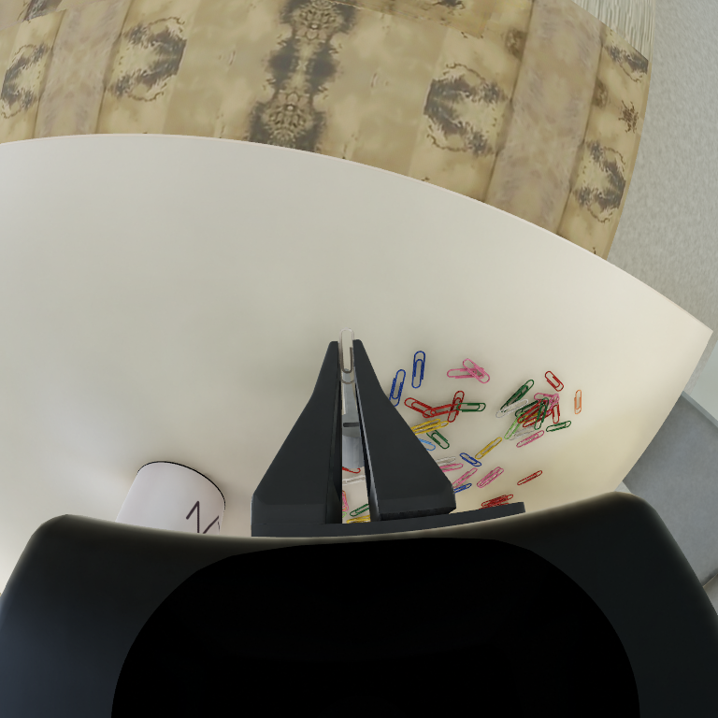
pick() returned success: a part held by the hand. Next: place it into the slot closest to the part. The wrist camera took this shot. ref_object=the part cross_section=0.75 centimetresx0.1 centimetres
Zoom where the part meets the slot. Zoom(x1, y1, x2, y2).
zoom(290, 300, 430, 440)
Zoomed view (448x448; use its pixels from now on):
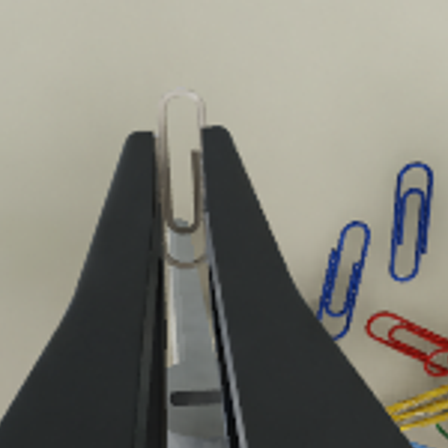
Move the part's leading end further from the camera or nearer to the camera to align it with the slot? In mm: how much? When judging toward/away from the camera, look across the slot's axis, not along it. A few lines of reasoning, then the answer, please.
Leading end at (187, 269), slot at (202, 397)
Gap along the axis ≈ 23.2 mm
Pushed straight in, it lands at (188, 398)
Its miss has a component of 1.0 px nearer to the camera
Scale that way ≈ 4.16 px/mm
Offset = 1.0 / 4.16 = 0.2 mm
Final answer: 0.2 mm further
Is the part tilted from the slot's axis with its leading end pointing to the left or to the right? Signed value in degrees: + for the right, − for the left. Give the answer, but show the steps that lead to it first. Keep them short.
Leading end at (187, 269)
20 mm back along its center line: (178, 139)
If it were straight, that would be at (186, 139)
The difference has a component of 8.1 px to the left
At about 7.65 px/mm, that's 8.1 / 7.65 = 1.1 mm
Its tail end leans asin(1.1 / 20) = 3° that way, so its leading end points to the right
Final answer: +3
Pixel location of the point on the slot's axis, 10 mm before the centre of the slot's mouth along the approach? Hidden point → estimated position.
(202, 344)
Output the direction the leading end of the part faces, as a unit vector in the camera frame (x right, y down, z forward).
[0.04, 0.88, 0.47]
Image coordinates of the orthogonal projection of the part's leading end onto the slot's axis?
(202, 268)
